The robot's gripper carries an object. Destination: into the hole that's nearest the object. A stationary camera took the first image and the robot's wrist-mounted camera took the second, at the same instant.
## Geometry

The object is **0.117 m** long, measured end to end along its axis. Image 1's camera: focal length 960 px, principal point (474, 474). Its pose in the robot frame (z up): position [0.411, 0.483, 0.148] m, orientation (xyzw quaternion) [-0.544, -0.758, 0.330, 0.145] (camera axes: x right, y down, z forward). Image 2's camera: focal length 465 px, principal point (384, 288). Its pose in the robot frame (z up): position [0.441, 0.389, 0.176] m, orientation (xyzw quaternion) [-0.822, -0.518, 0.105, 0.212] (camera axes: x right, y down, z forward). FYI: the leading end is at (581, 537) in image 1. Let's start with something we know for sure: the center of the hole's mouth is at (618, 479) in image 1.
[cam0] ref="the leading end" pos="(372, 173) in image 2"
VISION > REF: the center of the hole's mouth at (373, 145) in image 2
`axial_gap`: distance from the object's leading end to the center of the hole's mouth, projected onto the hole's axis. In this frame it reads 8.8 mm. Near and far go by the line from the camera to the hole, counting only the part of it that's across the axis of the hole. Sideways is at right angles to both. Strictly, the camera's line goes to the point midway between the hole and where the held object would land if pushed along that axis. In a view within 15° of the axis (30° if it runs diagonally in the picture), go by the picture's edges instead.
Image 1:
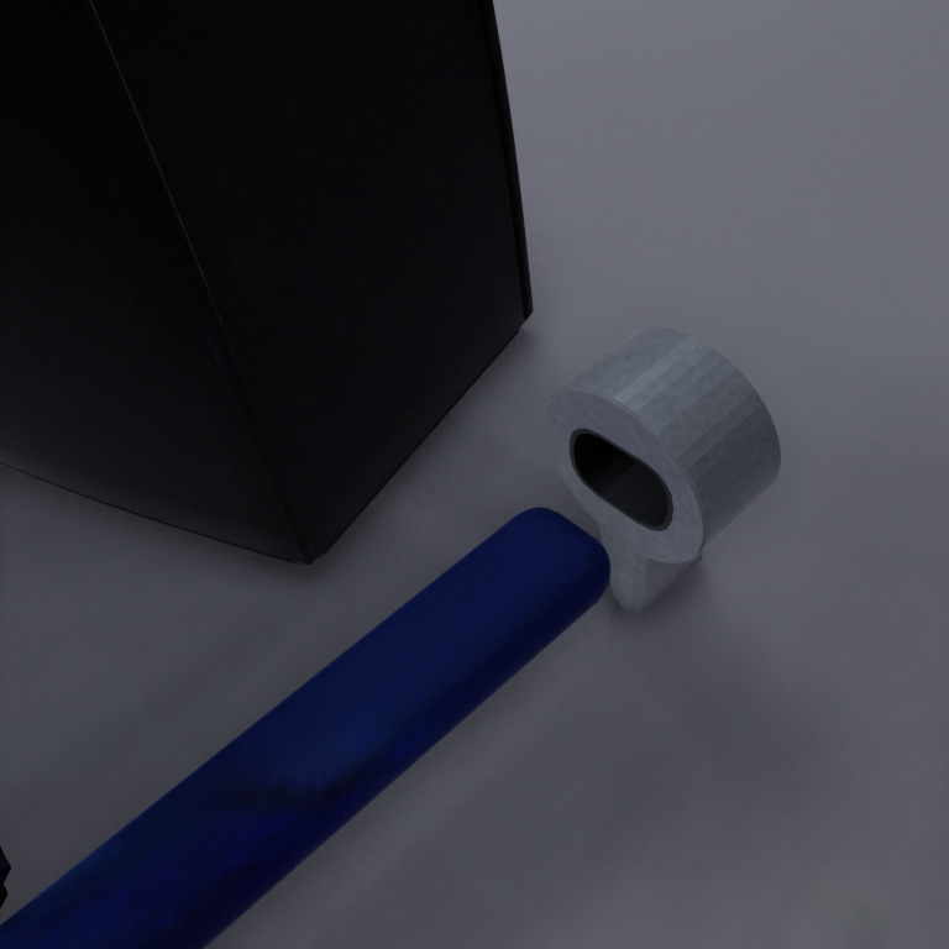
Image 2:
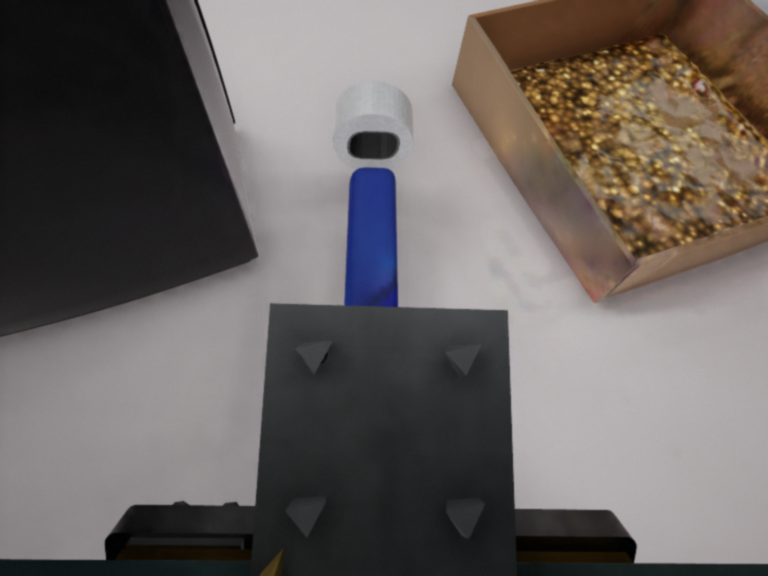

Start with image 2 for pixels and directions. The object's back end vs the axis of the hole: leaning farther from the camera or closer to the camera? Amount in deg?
Closer, 1°

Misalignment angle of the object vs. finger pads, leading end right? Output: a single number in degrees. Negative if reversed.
-1

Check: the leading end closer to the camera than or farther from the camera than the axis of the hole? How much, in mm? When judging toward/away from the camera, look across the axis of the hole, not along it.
Farther, 6.4 mm
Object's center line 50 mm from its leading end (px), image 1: (329, 748)
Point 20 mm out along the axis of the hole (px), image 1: (528, 556)
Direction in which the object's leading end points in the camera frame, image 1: [0.74, -0.56, 0.38]
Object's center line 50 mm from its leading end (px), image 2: (371, 277)
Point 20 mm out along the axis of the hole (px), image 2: (373, 184)
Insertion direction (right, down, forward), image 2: [-0.01, -0.89, 0.46]
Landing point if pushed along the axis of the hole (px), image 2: (372, 156)
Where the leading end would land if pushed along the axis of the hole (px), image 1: (619, 504)

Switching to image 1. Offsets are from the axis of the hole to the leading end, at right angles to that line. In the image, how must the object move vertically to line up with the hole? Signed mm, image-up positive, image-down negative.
+3.1 mm

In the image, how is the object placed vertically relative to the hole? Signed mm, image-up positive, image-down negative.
-3.1 mm
